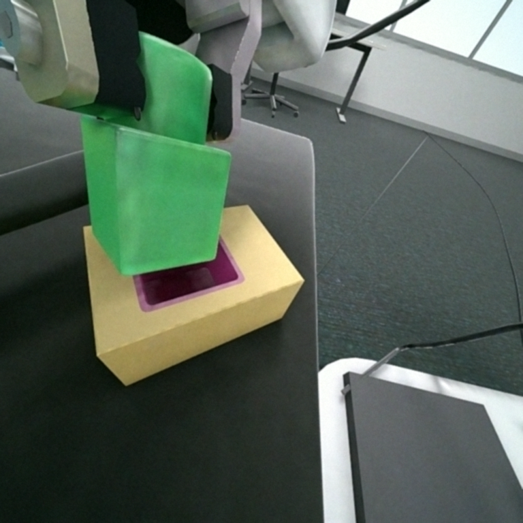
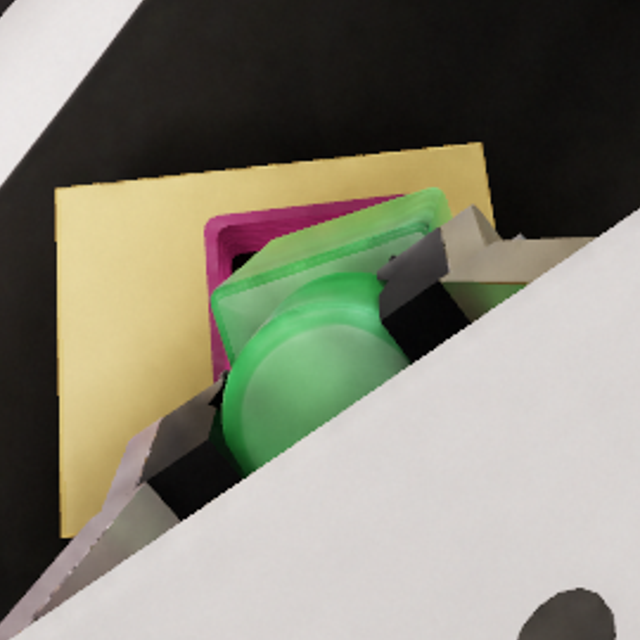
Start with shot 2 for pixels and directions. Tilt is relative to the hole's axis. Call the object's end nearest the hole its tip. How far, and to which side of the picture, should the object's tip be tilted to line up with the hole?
9° to the left
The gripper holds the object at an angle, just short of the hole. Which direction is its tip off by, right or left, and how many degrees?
Right, 9 degrees
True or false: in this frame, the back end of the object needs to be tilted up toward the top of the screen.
True
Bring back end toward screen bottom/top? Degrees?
Toward screen top, 19°
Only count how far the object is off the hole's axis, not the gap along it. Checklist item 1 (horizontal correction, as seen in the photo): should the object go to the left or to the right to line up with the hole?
Left
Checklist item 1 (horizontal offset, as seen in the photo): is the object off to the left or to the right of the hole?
Right
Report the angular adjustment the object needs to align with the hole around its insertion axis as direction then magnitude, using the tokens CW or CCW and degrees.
CW 11
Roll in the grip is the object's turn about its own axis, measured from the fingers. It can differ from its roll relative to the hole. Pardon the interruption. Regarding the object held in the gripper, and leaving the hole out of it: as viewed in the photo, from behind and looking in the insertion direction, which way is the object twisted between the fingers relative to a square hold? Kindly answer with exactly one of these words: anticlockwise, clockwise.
clockwise
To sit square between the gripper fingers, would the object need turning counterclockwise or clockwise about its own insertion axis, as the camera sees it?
Counterclockwise
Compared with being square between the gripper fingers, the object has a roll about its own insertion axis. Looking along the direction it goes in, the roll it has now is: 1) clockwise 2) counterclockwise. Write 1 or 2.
1
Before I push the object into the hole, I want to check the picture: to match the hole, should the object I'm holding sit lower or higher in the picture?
lower
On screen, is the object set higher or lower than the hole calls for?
higher
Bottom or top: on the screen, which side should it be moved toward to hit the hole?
bottom
